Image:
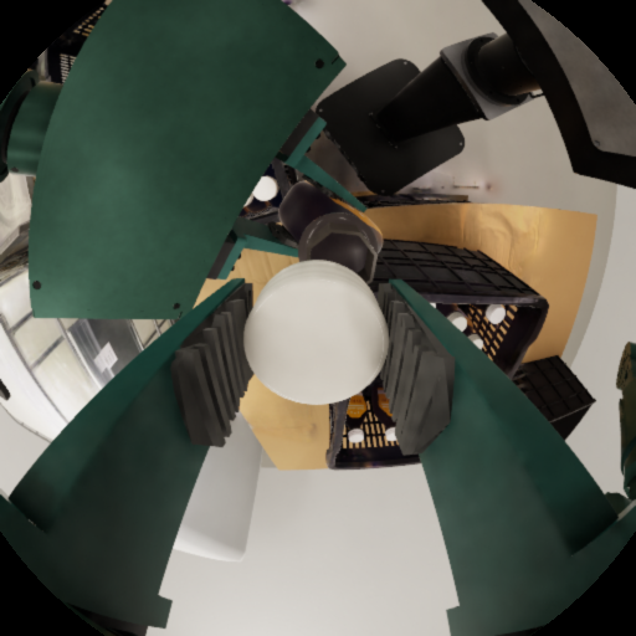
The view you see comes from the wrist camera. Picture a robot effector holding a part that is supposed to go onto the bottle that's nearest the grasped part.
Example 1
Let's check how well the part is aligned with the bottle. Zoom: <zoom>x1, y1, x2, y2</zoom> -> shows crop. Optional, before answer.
<zoom>240, 210, 440, 410</zoom>
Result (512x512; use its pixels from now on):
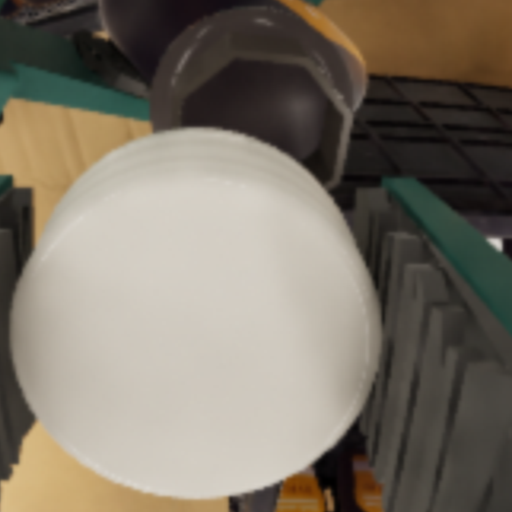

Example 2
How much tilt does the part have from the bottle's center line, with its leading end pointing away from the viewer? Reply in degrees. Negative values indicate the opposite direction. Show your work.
If it were straight, the part would be seen about 31° from end-on
It's seen about 24° from end-on
Its tail end leans 31 - 24 = 7° toward the viewer, so its leading end points away from the viewer
Answer: 7

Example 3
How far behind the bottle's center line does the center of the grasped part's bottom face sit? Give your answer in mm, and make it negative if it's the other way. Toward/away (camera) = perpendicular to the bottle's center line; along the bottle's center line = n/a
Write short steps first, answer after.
Leading end at (196, 280), bottle at (260, 140)
Gap along the axis ≈ 36.1 mm
Pushed straight on, it lands at (200, 167)
Its miss has a component of 22.9 px away from the viewer
Scale that way ≈ 5.65 px/mm
Offset = 22.9 / 5.65 = 4.1 mm
Answer: 4.1
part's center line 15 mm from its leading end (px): (195, 342)
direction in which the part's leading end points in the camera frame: [0.00, -0.40, 0.92]
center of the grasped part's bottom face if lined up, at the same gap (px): (282, 243)
